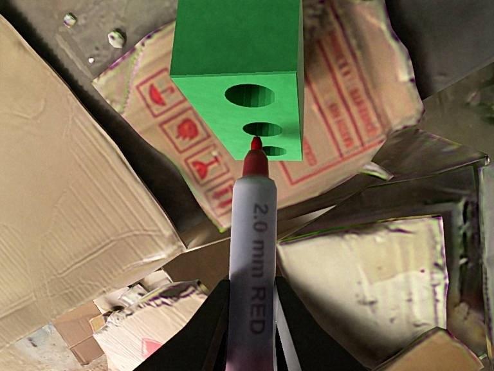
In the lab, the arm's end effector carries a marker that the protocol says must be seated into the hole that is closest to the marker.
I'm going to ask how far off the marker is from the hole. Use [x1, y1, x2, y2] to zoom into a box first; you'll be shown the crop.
[200, 110, 320, 230]
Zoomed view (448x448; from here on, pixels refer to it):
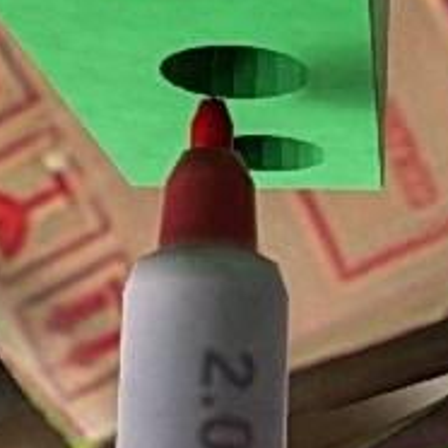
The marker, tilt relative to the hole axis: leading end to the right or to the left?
Left
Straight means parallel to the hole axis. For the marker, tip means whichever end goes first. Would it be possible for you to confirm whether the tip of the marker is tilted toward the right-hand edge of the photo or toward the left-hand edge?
It is tilted toward the left-hand edge.
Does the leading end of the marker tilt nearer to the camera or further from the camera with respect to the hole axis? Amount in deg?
1.0° nearer
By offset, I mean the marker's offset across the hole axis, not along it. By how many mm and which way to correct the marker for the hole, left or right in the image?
2 mm right
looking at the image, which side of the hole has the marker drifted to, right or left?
left
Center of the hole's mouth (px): (234, 73)
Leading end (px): (212, 96)
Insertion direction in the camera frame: [0.06, -0.98, 0.19]
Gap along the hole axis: 3 mm
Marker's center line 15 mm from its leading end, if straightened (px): (203, 243)
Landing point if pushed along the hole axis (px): (214, 72)
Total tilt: 1.8°
